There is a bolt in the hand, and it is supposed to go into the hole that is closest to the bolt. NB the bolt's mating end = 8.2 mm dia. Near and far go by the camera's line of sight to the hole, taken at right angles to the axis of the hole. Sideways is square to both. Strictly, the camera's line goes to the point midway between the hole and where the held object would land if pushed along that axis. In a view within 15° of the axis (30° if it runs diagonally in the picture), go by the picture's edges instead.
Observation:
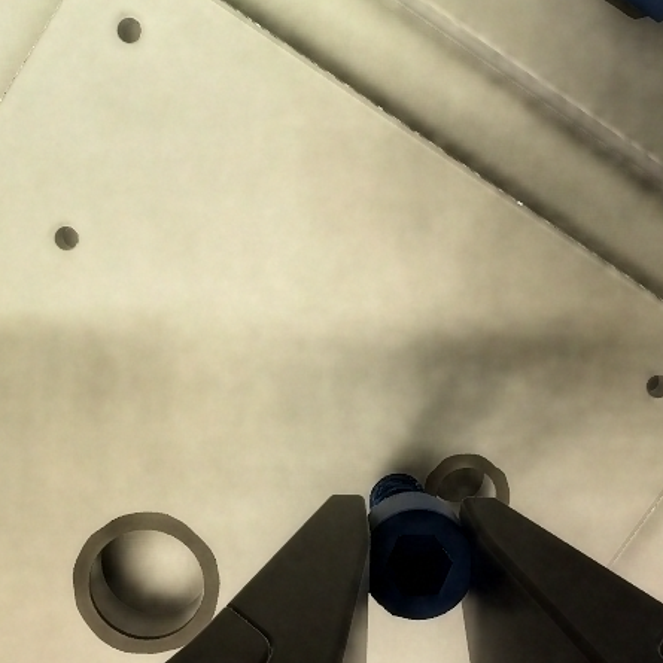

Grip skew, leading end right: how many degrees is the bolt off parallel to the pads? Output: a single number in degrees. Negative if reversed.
0

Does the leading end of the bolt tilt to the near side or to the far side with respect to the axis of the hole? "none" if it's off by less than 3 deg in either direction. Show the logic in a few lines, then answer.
If it were straight, the bolt would be seen about 21° from end-on
It's seen about 15° from end-on
Its tail end leans 21 - 15 = 6° to the near side, so its leading end points to the far side
=> Far side

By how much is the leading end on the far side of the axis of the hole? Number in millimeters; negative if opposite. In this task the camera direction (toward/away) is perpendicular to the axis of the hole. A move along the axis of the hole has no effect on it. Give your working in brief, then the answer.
Leading end at (397,500), hole at (466,496)
Gap along the axis ≈ 2.3 mm
Pushed straight in, it lands at (395,495)
Its miss has a component of 26.1 px to the near side
Scale that way ≈ 6.59 px/mm
Offset = 26.1 / 6.59 = 4.0 mm
=> -4.0

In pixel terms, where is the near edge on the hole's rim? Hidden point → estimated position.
(456,469)

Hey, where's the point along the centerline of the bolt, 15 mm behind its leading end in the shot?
(407,530)

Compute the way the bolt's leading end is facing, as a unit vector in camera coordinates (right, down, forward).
[0.01, -0.02, 1.00]

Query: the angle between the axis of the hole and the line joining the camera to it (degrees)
22 deg

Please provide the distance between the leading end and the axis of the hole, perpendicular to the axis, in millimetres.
10.4 mm
